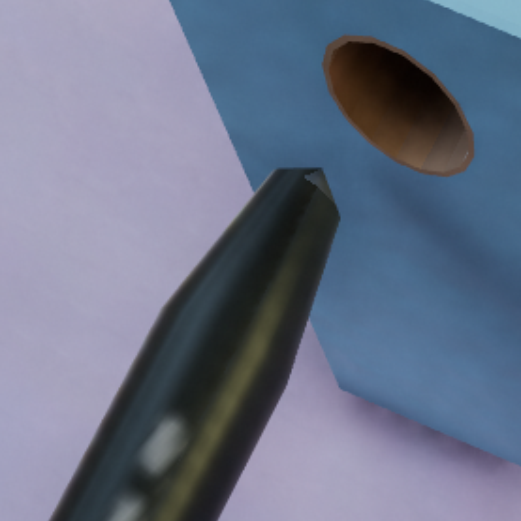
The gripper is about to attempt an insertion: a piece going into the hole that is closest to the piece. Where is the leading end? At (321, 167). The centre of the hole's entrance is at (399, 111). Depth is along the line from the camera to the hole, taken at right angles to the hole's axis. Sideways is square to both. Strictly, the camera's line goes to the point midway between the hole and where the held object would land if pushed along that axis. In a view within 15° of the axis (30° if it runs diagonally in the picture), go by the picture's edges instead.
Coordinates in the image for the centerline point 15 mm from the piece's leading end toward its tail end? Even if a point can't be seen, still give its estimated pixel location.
(237, 327)
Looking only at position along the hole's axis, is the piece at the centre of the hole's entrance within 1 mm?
No
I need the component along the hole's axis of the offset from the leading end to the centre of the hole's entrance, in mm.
4
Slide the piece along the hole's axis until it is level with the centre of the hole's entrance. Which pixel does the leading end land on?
(341, 130)
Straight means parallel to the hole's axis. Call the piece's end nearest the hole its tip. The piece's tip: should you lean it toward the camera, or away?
away
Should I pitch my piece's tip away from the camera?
Yes.
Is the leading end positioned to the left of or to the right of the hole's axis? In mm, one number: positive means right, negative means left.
-3
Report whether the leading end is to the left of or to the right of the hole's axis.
Left
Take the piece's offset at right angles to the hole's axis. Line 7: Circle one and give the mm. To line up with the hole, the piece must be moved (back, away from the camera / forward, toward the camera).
Forward, toward the camera, 7 mm
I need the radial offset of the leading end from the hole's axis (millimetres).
8
